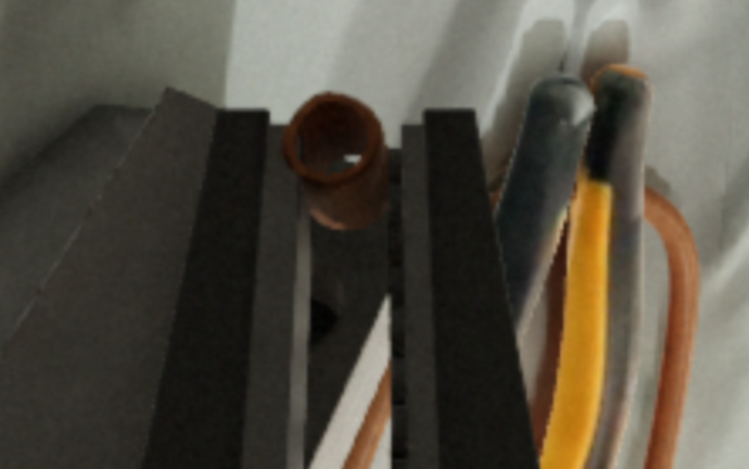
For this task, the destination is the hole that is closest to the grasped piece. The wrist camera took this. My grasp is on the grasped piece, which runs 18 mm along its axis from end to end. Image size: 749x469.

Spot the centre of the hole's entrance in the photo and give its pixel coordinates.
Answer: (292, 303)
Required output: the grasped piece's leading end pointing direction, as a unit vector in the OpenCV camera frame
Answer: [0.08, 0.41, 0.91]
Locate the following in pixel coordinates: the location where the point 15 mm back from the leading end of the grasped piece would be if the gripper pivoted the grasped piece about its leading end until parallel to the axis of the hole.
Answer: (361, 108)
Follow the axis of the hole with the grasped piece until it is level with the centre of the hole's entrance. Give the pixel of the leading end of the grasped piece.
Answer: (344, 284)
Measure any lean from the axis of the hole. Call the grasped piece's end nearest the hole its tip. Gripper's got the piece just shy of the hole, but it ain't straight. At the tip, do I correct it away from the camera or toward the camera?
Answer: Toward
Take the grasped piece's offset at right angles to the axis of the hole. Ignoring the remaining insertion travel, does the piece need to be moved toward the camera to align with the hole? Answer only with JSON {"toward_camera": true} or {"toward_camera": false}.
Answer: {"toward_camera": true}
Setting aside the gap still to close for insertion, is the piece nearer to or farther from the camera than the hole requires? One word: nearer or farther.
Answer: farther
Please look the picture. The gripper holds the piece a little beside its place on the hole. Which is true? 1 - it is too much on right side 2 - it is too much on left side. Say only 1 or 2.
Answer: 1
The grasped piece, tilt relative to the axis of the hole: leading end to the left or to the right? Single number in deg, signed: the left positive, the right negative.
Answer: -7.7
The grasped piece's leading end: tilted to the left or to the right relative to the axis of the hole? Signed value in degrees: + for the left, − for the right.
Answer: -7.7
